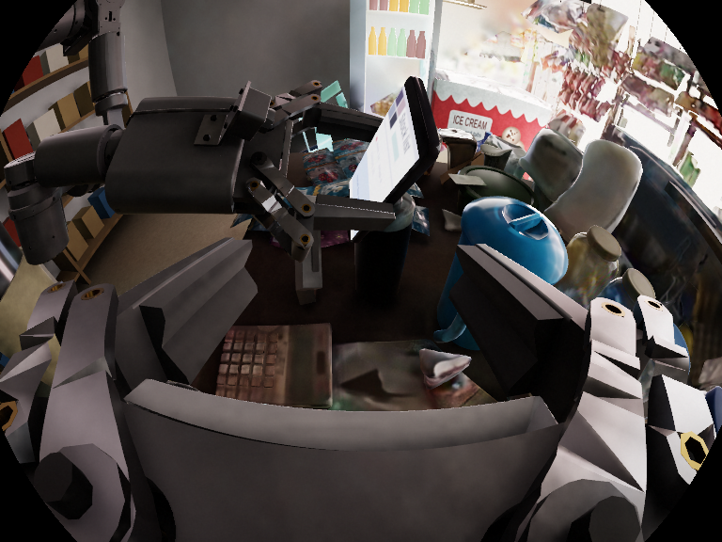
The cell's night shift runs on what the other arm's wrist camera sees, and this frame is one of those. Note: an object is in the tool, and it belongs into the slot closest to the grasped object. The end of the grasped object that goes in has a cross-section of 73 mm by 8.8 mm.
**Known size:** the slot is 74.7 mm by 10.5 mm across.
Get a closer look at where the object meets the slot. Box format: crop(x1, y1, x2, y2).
crop(280, 70, 520, 310)
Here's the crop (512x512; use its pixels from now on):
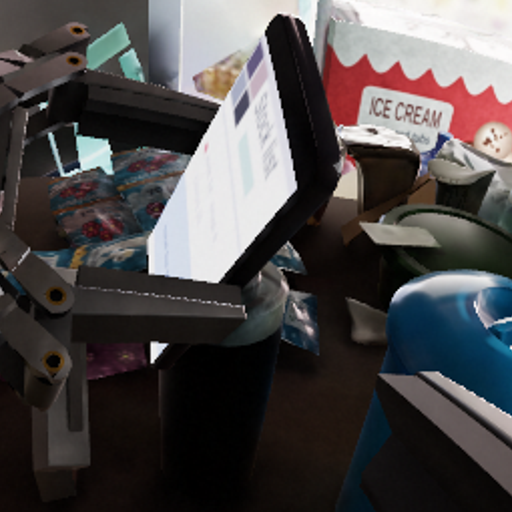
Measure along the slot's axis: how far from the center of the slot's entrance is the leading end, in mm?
Hard to tell at this size: about 94 to 132 mm. A closer look would settle it.
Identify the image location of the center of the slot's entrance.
(73, 374)
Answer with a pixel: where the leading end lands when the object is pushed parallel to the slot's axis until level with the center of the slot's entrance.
(91, 356)
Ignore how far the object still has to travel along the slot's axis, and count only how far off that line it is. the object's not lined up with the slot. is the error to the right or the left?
to the right
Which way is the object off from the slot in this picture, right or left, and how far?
Right, 11.4 mm
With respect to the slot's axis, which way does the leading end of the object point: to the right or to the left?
right
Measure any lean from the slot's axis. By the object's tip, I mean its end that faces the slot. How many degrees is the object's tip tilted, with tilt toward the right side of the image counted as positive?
8°
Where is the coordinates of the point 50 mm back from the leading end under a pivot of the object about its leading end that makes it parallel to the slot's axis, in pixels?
(203, 267)
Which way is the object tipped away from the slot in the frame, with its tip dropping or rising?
dropping
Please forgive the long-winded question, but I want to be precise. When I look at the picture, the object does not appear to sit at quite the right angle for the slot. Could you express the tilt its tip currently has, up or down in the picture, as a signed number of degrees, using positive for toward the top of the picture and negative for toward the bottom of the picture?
-5°
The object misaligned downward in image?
No
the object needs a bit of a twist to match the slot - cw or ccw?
ccw
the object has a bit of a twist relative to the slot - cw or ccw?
cw
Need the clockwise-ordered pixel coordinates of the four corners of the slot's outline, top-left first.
(65, 318), (80, 319), (83, 432), (67, 432)
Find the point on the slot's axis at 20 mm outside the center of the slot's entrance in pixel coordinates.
(83, 366)
